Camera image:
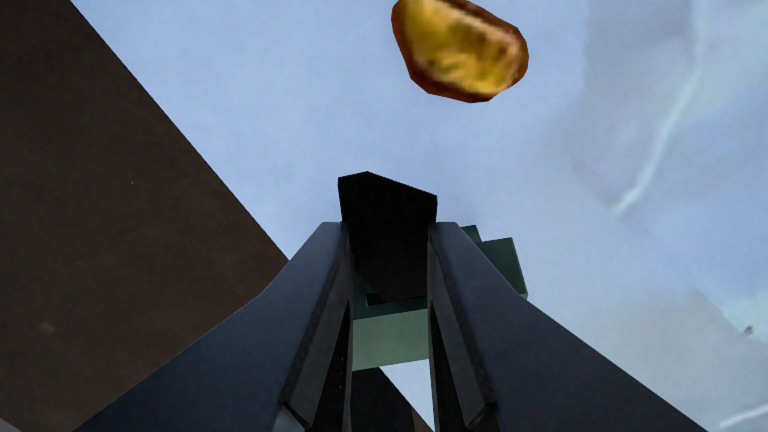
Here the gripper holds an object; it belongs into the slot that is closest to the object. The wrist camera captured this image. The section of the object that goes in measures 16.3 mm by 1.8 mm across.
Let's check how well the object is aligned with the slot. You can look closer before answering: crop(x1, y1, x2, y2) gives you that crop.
crop(280, 140, 520, 380)
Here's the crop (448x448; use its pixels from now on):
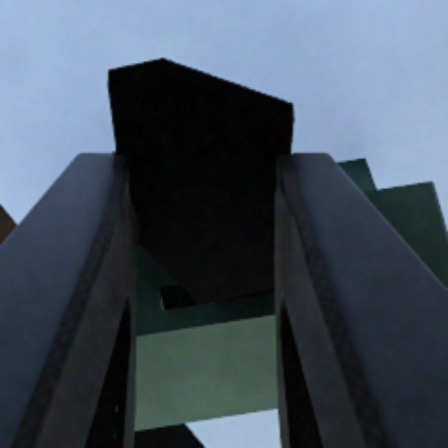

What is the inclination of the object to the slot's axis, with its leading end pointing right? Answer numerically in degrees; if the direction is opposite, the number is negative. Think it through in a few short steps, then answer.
Leading end at [224, 296]
30 mm back along its center line: [180, 120]
If it were straight, that would be at [207, 154]
The difference has a component of 23.4 px left
At about 11.03 px/mm, that's 23.4 / 11.03 = 2.1 mm
Its tail end leans asin(2.1 / 30) = 4° that way, so its leading end points right
=> +4

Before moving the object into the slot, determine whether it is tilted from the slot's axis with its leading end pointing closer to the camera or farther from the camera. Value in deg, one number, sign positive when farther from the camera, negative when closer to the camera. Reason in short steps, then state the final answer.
If it were straight, the object would be seen about 25° from end-on
It's seen about 33° from end-on
Its tail end leans 33 - 25 = 8° farther from the camera, so its leading end points closer to the camera
=> -8

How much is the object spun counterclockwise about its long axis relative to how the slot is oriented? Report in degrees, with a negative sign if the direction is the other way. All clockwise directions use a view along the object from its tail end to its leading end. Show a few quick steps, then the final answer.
Across its leading end, its midline runs from [195, 298] to [254, 293]
Matched to the slot, that would run from [195, 301] to [253, 290]
So it's rolled about 7° clockwise
=> -7

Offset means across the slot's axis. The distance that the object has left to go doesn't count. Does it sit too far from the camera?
No.
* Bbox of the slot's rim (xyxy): [158, 264, 313, 310]
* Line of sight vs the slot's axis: 25 degrees
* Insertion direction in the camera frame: [0.07, 0.53, 0.84]
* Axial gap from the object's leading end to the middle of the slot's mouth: 3.0 mm
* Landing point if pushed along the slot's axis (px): [226, 307]
